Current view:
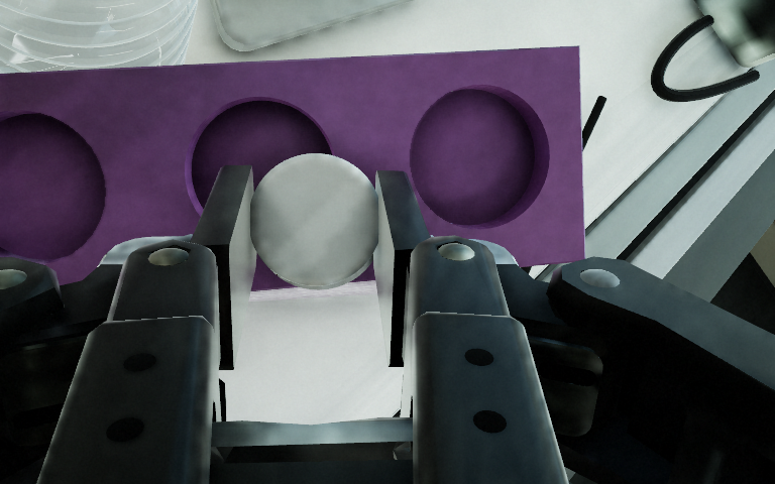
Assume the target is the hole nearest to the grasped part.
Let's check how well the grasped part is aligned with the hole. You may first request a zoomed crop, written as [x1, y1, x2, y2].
[120, 0, 500, 380]
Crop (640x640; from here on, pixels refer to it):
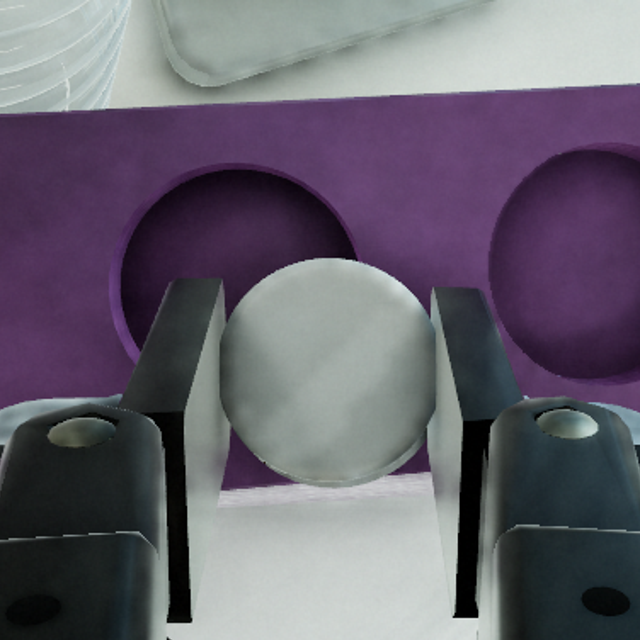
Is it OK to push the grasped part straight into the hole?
Not yet. Tilt the grasped part's back end 4° right and 10° down in the image, pivoting on its leading end. Shift the grasped part 12.0 mm left and 10.9 mm up in the image. Then guide it straight in.
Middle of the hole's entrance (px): (239, 291)
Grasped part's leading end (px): (335, 379)
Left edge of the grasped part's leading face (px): (225, 381)
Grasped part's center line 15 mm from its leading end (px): (330, 369)
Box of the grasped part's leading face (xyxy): [225, 272, 443, 488]
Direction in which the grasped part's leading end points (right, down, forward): [-0.06, 0.05, 1.00]
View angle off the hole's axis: 3°
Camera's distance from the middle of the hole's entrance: 15.2 cm
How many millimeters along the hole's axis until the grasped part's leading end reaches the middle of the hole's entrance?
Unclear from nearly end-on: about 6 to 22 mm. A look from the side would settle it.
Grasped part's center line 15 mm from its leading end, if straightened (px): (340, 392)
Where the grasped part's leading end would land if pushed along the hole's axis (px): (332, 373)
